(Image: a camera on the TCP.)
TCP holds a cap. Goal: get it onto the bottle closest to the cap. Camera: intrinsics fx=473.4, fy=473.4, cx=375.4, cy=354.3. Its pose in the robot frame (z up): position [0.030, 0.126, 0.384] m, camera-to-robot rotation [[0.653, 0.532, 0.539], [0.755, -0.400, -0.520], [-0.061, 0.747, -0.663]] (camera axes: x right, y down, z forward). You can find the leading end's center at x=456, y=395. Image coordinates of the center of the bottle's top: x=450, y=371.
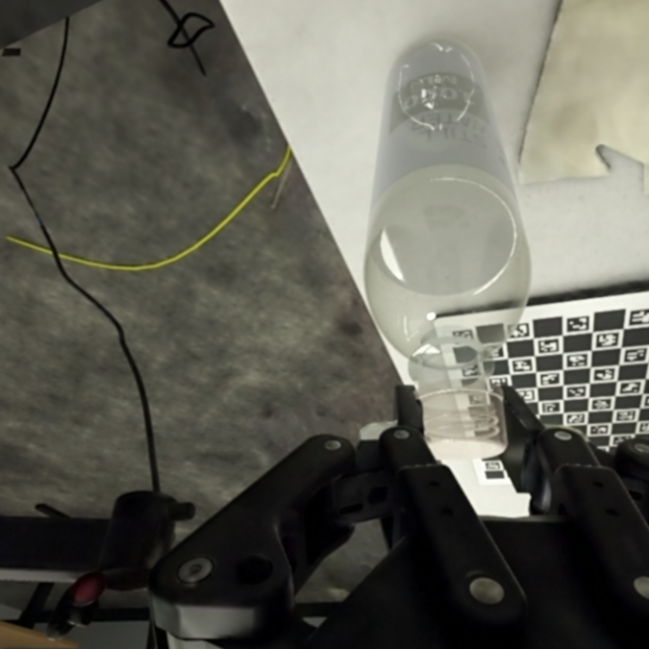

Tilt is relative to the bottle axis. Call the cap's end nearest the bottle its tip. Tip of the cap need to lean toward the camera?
No

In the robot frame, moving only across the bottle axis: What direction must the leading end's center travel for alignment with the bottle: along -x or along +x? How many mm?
0 mm

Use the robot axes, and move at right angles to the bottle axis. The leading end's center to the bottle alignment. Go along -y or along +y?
-y

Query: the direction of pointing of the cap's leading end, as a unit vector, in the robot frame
[-0.25, 0.15, -0.95]

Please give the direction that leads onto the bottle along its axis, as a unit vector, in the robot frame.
[0.00, 0.00, -1.00]
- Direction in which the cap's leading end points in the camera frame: [0.01, -0.91, 0.42]
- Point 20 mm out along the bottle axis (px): x=453, y=417
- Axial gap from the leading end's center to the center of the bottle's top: 11 mm
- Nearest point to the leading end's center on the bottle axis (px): x=452, y=396
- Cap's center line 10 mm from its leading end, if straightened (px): x=458, y=419
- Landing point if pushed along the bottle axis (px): x=454, y=370
